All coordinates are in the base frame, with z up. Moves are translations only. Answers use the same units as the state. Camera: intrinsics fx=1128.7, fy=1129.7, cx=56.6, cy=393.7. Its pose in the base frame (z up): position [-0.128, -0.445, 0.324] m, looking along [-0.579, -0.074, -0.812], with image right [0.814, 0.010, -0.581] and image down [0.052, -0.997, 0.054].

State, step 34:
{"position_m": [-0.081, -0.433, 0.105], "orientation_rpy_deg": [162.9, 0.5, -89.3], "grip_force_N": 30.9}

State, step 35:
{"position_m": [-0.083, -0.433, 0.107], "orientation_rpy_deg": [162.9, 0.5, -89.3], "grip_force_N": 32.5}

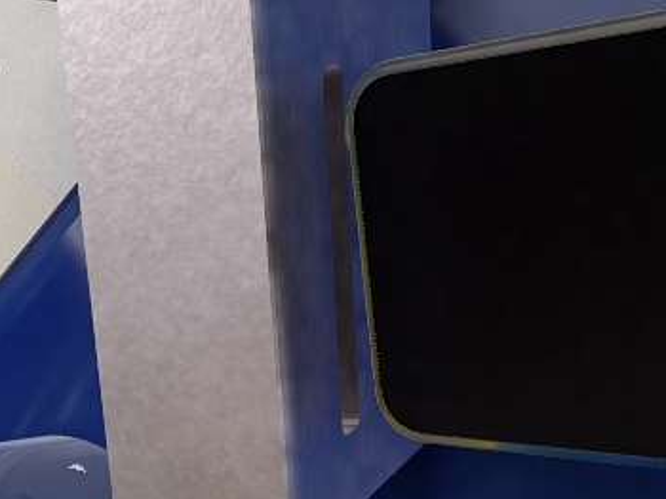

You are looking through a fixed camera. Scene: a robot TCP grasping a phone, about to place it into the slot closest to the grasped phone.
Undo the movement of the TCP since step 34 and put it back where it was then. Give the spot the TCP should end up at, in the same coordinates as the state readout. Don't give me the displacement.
[-0.081, -0.433, 0.105]

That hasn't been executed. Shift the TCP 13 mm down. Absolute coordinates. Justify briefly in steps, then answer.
Now at [-0.083, -0.433, 0.107]
Move by [0.000, 0.000, -0.013]
x: -0.083 + 0.000 = -0.083
y: -0.433 + 0.000 = -0.433
z: 0.107 - 0.013 = 0.094
Answer: [-0.083, -0.433, 0.094]
